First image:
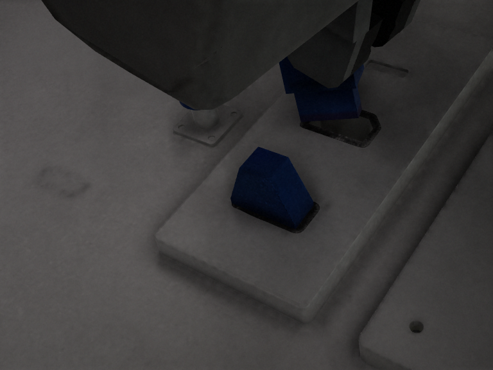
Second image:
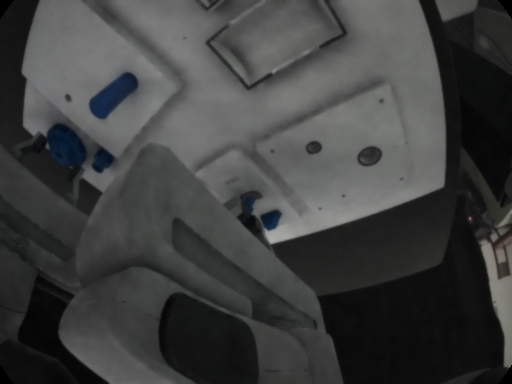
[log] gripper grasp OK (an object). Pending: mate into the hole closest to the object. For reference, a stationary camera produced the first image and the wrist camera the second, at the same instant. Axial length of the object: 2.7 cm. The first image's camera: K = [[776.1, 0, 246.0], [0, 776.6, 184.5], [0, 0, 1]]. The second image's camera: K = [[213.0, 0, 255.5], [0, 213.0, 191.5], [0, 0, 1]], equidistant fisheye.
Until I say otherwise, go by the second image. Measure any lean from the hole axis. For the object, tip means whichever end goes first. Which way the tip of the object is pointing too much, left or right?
It points too much to the right.

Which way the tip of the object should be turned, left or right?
It should be turned to the left.

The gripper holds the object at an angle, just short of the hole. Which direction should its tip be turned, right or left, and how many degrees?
Left, 14 degrees

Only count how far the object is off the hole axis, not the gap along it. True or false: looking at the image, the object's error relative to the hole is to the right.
False

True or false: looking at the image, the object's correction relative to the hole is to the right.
True

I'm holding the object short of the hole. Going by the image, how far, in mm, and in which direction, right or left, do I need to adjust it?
2.2 mm, right

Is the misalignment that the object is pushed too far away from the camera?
Yes

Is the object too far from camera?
Yes
